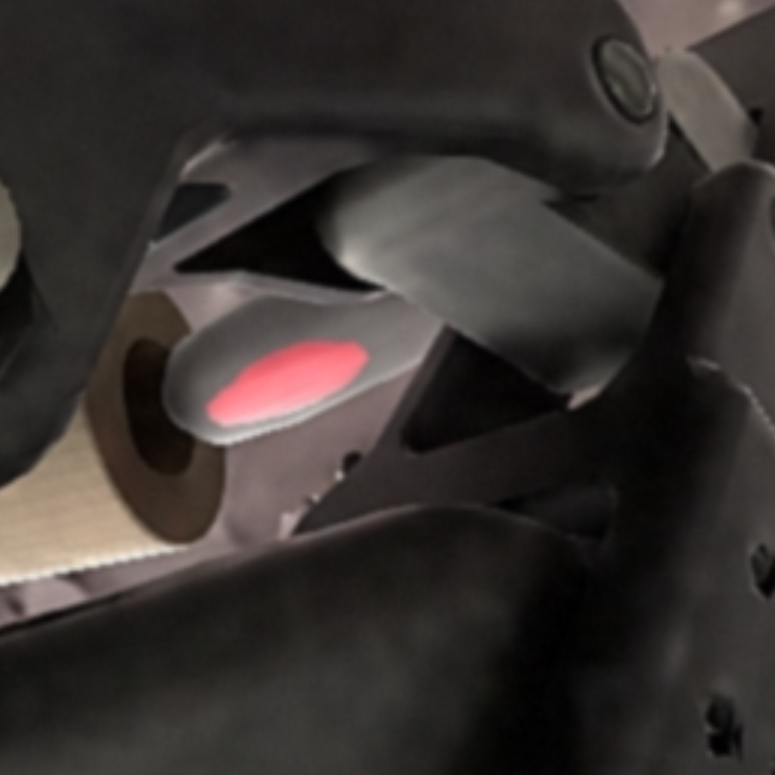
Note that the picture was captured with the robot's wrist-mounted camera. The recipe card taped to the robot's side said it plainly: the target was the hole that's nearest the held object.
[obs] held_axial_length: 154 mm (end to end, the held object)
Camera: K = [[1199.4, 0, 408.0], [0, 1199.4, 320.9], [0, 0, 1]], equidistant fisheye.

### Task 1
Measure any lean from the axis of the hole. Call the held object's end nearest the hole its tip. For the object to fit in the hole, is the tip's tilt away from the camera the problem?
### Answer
Yes

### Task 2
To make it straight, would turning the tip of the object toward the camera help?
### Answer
Yes

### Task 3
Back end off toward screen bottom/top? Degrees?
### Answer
Toward screen top, 6°

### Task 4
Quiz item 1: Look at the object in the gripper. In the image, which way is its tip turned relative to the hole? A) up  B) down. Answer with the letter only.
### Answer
B
